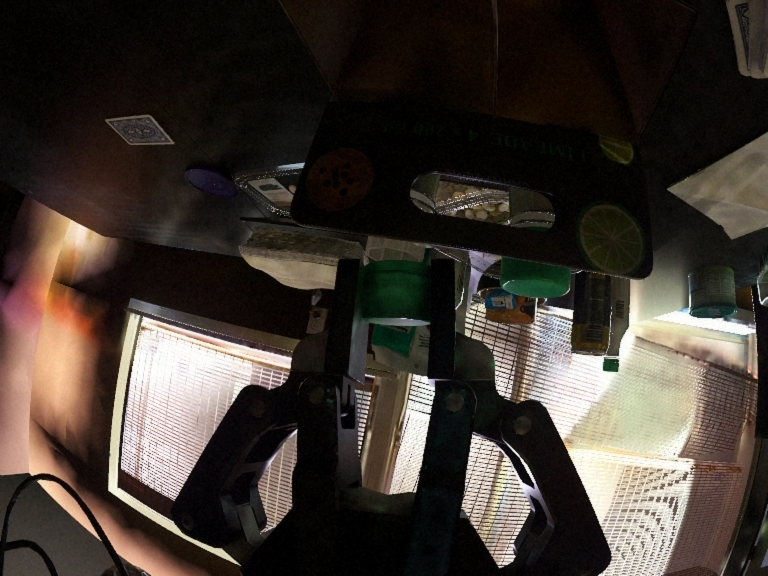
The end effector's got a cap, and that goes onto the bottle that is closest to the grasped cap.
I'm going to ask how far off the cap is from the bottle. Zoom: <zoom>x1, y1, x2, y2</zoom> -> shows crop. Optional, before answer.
<zoom>320, 220, 470, 370</zoom>
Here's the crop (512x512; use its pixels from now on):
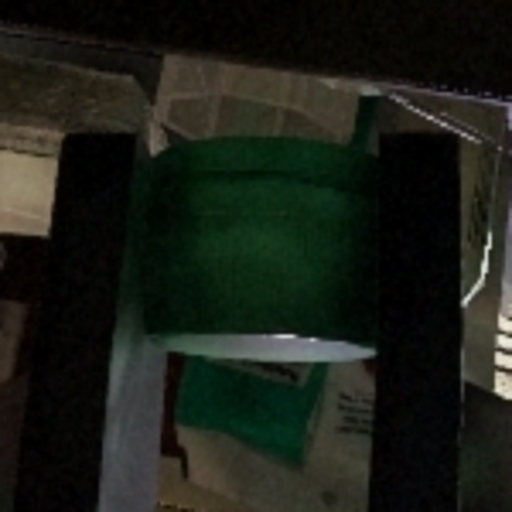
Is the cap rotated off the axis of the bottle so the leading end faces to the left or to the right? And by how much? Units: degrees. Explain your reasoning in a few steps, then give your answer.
Leading end at [272, 170]
10 mm back along its center line: [268, 267]
If it were straight, that would be at [254, 265]
The difference has a component of 13.7 px to the right
At about 10.06 px/mm, that's 13.7 / 10.06 = 1.4 mm
Its tail end leans asin(1.4 / 10) = 8° that way, so its leading end points to the left
=> 8° left
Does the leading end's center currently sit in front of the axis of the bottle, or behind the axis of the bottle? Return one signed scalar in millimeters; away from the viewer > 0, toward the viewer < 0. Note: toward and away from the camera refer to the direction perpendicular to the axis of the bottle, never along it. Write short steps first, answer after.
Leading end at [272, 170], bottle at [250, 128]
Gap along the axis ≈ 3.5 mm
Pushed straight on, it lands at [278, 138]
Its miss has a component of 4.6 px away from the viewer
Scale that way ≈ 2.95 px/mm
Offset = 4.6 / 2.95 = 1.6 mm
=> +1.6
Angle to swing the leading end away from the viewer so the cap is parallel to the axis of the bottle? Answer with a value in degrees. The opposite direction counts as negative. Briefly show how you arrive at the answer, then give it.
Leading end at [272, 170]
10 mm back along its center line: [268, 267]
If it were straight, that would be at [254, 265]
The difference has a component of 0.2 px away from the viewer
At about 1.94 px/mm, that's 0.2 / 1.94 = 0.1 mm
Its tail end leans asin(0.1 / 10) = 1° that way, so its leading end points toward the viewer
=> +1
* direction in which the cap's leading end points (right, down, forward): [0.05, -0.98, 0.21]
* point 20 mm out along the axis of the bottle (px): [212, 321]
